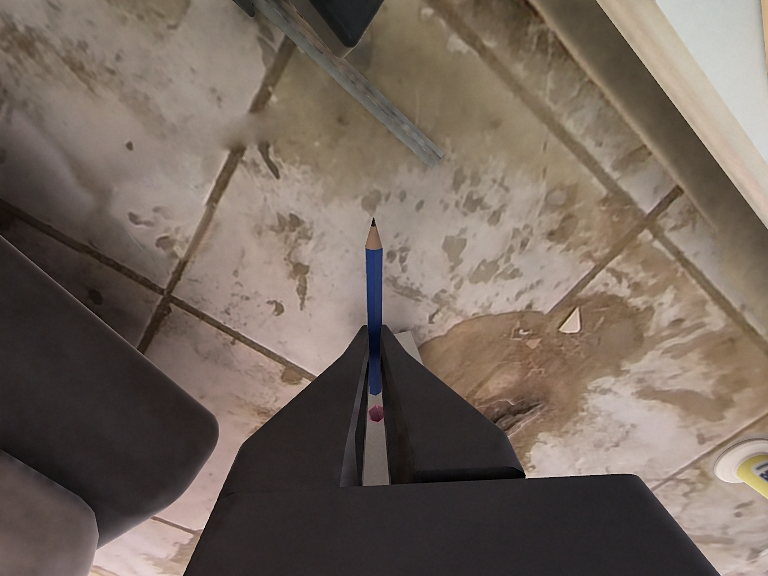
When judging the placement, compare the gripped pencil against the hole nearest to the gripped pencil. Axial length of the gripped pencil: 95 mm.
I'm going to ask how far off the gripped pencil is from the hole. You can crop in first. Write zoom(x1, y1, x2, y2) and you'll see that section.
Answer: zoom(340, 350, 460, 470)
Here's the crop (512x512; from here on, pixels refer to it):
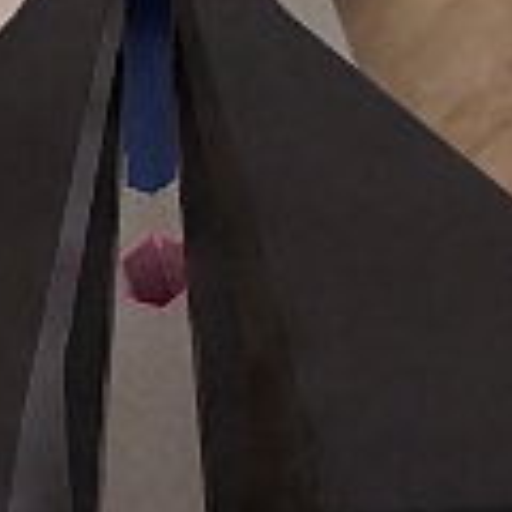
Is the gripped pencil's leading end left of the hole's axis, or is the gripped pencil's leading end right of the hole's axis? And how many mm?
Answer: 2.9 mm right
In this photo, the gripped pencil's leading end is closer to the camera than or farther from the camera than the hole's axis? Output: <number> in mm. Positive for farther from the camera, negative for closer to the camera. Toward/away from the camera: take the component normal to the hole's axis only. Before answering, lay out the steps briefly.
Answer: Leading end at [149, 170], hole at [157, 270]
Gap along the axis ≈ 35.2 mm
Pushed straight in, it lands at [189, 311]
Its miss has a component of 49.7 px closer to the camera
Scale that way ≈ 6.39 px/mm
Offset = 49.7 / 6.39 = 7.8 mm
So: -7.8
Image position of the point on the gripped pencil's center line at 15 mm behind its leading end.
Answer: [148, 91]
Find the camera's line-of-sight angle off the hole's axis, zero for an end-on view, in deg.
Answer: 31
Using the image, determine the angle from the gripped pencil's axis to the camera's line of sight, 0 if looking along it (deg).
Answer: 37
